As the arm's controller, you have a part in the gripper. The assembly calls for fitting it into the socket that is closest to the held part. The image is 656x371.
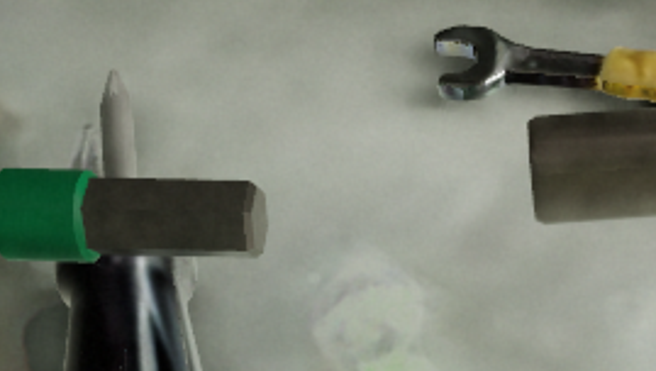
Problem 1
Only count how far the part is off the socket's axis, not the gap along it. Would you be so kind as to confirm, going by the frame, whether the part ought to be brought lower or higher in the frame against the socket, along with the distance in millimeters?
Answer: Higher, 3.1 mm

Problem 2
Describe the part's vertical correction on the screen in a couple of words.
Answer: Move it up

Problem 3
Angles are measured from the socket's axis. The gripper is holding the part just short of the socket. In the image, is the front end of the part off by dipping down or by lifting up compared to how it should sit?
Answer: down

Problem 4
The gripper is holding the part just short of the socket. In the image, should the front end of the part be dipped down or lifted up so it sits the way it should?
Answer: up

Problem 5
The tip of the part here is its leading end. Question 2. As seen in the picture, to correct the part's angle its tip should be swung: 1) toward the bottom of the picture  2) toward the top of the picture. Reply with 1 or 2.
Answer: 2
